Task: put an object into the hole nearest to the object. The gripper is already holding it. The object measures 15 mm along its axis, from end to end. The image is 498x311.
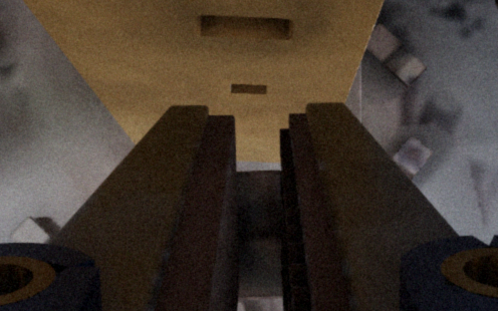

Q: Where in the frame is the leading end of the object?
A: (256, 171)

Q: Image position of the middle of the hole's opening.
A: (243, 27)

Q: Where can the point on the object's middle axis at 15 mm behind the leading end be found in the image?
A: (261, 295)

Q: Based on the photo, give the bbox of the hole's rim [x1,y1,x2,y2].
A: [189, 14, 296, 40]

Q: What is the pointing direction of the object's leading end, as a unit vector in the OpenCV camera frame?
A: [-0.04, -0.99, 0.13]

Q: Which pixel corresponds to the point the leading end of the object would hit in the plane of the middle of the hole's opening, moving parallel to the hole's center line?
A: (262, 36)

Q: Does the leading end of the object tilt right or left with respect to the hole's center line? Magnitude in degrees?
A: Left, 5°

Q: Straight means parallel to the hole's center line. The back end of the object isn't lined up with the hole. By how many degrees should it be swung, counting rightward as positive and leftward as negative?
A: -5°

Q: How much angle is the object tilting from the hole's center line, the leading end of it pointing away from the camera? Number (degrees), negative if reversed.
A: +1

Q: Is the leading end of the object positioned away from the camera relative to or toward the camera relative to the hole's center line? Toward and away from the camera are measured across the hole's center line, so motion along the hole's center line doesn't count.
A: Away
